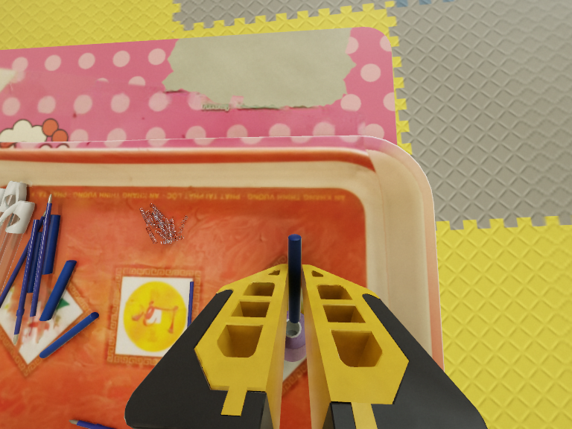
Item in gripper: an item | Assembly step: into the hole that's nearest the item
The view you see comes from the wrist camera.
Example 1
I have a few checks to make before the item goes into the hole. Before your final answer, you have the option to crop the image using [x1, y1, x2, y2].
[250, 270, 350, 370]
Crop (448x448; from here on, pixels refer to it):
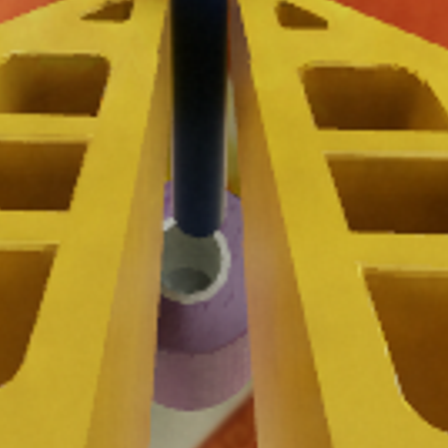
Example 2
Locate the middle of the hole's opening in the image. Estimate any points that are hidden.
[187, 257]
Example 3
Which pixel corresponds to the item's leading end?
[198, 216]
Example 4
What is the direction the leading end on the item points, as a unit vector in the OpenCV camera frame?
[0.02, 0.94, 0.35]
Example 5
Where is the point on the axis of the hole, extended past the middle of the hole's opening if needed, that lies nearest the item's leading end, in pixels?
[187, 197]
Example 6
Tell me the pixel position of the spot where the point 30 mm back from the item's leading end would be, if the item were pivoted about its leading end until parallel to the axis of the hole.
[200, 51]
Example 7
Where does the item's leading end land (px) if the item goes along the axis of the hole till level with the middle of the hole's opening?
[197, 275]
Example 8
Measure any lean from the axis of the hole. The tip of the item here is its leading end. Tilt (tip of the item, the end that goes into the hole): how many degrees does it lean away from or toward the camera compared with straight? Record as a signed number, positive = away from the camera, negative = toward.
-5°
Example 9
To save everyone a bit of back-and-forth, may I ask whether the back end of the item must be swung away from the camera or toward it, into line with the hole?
Toward
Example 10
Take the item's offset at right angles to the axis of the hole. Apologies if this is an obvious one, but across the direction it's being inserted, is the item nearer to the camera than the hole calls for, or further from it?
nearer
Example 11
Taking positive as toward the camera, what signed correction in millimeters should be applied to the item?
-2.5 mm
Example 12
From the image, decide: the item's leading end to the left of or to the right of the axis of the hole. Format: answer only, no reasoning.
right
